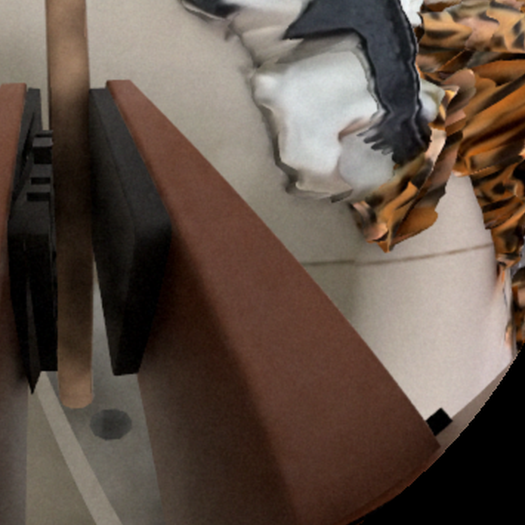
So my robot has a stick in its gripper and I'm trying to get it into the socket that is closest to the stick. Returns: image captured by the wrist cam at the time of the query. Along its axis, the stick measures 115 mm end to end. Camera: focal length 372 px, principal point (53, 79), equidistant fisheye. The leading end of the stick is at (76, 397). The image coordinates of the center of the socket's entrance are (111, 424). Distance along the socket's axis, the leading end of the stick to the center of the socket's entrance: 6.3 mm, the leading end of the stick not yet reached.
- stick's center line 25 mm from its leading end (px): (74, 305)
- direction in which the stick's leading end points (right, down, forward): [0.04, 0.99, -0.09]
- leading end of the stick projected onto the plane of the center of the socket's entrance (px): (76, 412)
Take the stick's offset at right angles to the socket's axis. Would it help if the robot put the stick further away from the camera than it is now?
No
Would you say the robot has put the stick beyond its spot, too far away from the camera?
Yes
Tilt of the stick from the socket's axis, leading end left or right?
right
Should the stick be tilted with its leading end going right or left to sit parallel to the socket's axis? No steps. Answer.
left
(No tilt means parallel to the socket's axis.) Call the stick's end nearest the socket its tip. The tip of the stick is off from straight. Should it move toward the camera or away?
away
